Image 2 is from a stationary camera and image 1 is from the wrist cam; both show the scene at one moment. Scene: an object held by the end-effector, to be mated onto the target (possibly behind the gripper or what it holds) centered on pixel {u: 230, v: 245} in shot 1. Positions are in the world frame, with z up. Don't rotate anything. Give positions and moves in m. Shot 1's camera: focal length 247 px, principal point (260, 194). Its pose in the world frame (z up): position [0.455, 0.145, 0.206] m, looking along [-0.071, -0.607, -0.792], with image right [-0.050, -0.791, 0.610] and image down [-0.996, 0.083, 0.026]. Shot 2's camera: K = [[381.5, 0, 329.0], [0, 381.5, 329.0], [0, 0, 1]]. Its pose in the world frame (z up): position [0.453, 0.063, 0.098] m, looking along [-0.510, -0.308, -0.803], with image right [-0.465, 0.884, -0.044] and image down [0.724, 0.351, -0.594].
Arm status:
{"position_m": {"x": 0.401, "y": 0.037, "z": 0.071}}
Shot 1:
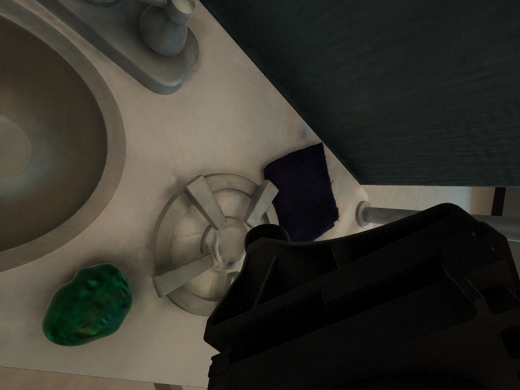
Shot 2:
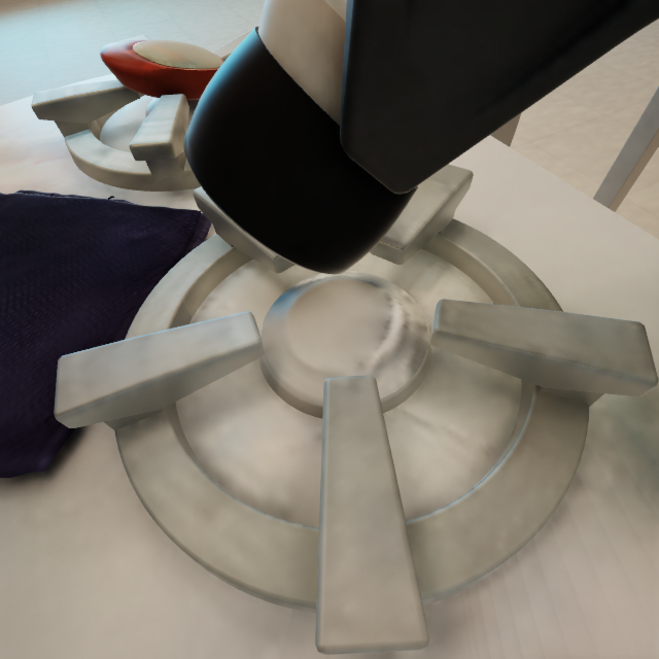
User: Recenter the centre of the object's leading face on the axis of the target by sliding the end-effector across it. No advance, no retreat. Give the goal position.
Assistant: {"x": 0.388, "y": 0.044, "z": 0.071}
